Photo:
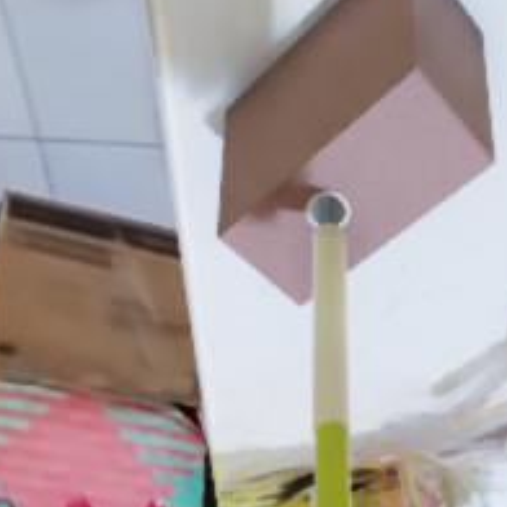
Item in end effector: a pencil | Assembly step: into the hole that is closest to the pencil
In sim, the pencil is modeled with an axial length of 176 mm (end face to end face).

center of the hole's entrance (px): (328, 211)
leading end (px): (329, 233)
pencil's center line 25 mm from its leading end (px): (330, 306)
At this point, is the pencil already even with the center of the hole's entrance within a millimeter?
no
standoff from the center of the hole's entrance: 11.4 mm
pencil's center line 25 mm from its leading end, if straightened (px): (328, 312)
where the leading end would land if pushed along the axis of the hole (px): (329, 199)
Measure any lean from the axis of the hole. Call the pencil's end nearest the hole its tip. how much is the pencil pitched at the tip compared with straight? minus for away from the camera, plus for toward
-4°
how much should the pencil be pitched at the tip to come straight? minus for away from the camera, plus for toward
+4°
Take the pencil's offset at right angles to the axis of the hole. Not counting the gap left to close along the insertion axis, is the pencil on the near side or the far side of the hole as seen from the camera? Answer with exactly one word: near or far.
near
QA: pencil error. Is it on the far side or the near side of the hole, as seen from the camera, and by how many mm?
Near side, 3.3 mm
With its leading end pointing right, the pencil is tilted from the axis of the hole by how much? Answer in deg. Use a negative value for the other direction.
-1
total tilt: 4°
